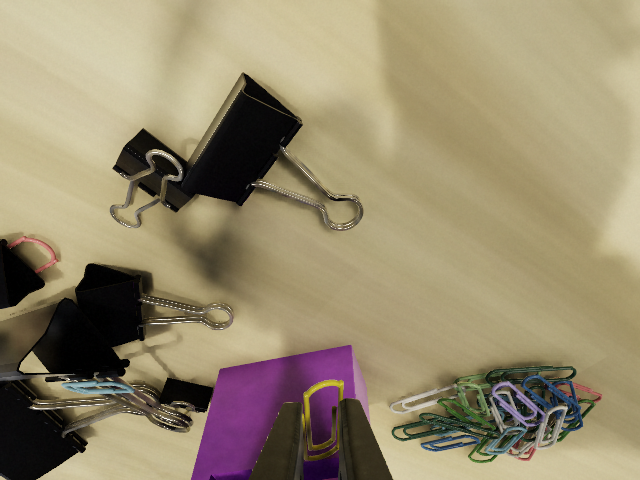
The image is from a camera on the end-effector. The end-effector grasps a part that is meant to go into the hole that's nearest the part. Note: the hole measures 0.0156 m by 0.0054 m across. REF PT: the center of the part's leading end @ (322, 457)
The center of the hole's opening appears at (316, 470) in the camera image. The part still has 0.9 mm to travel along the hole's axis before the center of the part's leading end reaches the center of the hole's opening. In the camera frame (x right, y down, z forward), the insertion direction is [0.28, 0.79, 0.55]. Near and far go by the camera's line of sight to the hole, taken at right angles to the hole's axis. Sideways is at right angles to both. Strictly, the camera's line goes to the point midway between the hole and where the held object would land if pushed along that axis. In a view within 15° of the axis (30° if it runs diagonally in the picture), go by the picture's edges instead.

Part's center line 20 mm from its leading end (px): (321, 426)
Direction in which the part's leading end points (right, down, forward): [0.01, 0.77, 0.64]
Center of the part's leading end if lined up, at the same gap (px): (315, 468)
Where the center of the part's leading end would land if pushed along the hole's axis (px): (323, 458)
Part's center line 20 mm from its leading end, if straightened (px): (301, 421)
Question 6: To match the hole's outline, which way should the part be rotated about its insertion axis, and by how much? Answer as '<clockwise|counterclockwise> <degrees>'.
clockwise 17
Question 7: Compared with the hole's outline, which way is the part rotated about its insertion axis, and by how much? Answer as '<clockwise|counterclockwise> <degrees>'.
counterclockwise 17
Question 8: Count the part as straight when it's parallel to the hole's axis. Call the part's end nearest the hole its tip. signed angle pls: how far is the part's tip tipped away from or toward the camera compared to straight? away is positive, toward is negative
+12°
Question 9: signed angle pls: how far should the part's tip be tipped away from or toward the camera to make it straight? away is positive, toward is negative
-12°
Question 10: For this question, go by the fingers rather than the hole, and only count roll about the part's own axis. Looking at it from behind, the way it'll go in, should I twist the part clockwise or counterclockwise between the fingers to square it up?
clockwise
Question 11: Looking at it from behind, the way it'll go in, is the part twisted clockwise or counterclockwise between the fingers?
counterclockwise
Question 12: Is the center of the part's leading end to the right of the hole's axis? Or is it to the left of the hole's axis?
Right
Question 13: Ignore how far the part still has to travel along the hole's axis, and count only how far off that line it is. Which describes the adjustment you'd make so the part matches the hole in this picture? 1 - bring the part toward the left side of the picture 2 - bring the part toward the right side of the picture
1
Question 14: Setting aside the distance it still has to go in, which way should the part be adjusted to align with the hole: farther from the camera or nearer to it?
Nearer
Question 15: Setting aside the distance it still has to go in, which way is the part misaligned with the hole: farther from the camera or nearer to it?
Farther
